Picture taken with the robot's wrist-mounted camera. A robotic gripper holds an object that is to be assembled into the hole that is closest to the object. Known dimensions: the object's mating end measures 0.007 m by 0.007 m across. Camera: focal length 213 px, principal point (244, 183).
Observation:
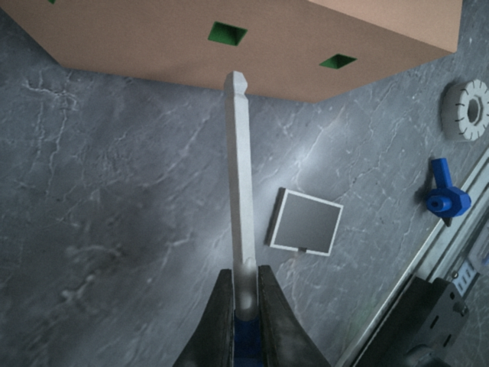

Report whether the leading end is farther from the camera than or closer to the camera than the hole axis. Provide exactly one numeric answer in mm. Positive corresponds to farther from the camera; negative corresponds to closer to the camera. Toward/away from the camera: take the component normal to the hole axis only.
4.5
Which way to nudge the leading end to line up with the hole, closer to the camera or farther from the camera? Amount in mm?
4.5 mm closer
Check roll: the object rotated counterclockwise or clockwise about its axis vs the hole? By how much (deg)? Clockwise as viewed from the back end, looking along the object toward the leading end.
18° clockwise
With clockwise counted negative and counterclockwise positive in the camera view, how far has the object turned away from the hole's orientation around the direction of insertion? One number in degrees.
-18°
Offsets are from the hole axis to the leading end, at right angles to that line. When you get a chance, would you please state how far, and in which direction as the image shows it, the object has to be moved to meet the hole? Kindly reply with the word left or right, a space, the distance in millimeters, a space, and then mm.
left 3.1 mm
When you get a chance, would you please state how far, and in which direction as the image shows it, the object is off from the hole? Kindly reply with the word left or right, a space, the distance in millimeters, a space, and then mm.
right 3.1 mm
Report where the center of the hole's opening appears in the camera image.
(226, 34)
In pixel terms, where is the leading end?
(234, 73)
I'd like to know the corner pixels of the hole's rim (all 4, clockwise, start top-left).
(216, 22), (246, 30), (236, 45), (209, 39)
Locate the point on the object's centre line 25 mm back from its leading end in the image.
(238, 137)
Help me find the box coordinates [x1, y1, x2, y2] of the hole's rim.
[209, 22, 246, 45]
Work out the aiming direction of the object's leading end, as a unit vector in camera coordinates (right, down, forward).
[-0.05, -0.99, -0.10]
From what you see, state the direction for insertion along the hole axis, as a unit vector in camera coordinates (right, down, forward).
[0.02, -0.99, -0.10]
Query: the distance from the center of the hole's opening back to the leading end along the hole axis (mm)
11.5
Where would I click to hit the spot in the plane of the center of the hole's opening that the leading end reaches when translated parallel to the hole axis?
(235, 42)
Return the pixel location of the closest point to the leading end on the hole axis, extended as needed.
(226, 67)
